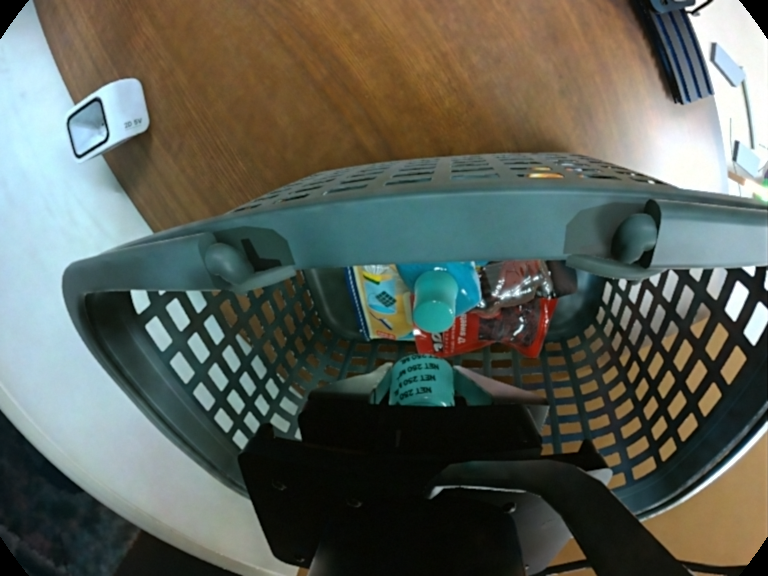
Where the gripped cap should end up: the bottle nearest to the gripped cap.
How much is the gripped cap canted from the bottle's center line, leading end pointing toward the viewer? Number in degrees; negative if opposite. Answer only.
-1
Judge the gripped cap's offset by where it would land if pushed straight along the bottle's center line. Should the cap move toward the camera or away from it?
toward
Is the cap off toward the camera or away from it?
away
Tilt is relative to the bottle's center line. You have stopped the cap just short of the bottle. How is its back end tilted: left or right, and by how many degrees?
Right, 5°
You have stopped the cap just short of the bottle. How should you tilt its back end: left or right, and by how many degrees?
Left, 5°
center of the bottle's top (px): (433, 318)
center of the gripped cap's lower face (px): (422, 373)
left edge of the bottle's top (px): (412, 316)
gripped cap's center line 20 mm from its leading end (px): (421, 403)
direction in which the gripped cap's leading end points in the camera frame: [0.09, -0.56, 0.82]
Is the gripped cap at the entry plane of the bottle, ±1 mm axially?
no
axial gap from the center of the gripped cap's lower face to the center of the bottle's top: 27.5 mm
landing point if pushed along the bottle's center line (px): (426, 338)
